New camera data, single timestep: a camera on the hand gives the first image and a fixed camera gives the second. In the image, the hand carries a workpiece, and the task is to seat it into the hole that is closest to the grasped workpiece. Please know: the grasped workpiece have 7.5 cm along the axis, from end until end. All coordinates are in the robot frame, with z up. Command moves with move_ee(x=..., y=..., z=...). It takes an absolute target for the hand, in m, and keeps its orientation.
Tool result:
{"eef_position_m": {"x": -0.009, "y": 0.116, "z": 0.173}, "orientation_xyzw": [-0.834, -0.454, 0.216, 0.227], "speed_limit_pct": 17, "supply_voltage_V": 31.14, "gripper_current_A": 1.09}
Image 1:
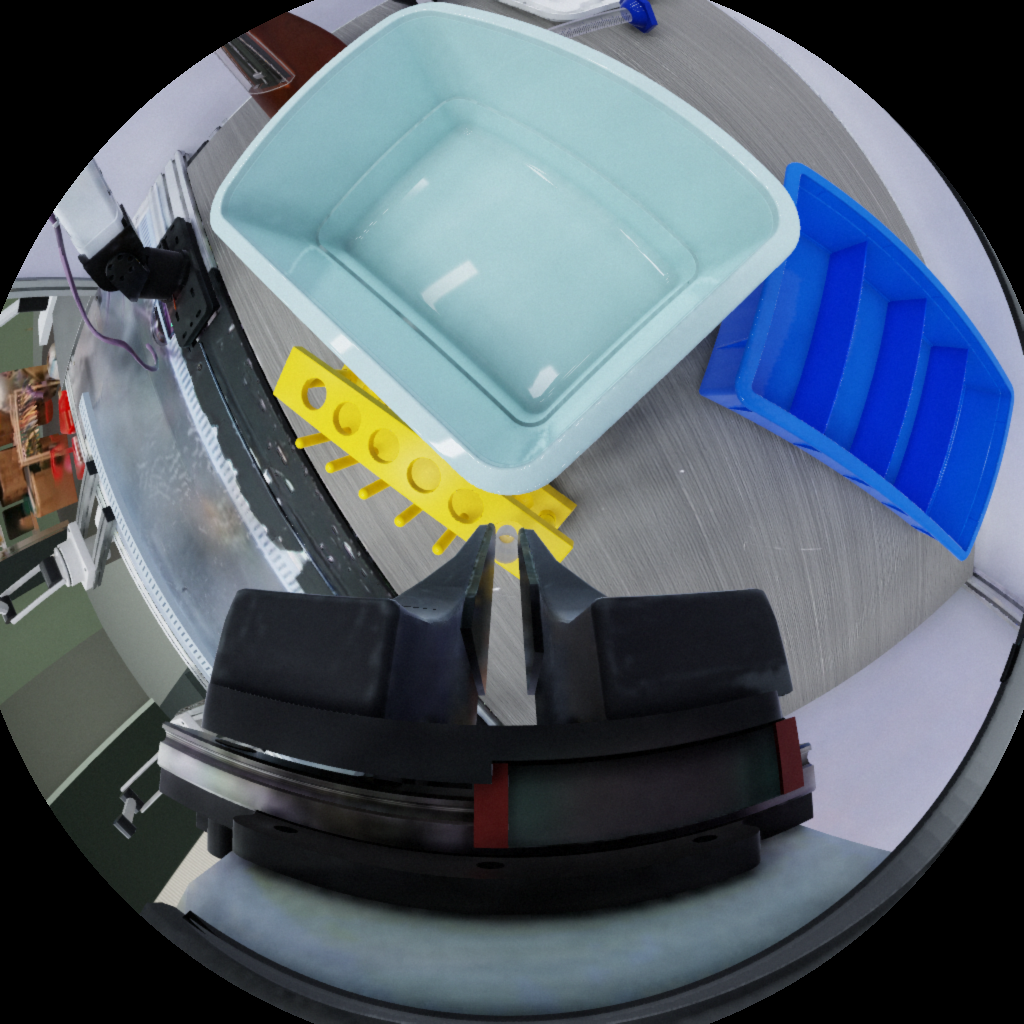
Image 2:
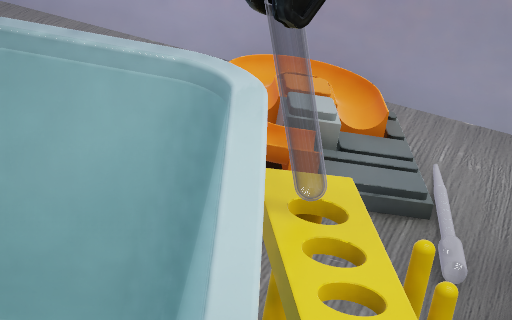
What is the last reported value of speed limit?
17%
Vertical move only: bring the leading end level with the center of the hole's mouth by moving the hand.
move_ee(x=-0.009, y=0.116, z=0.168)
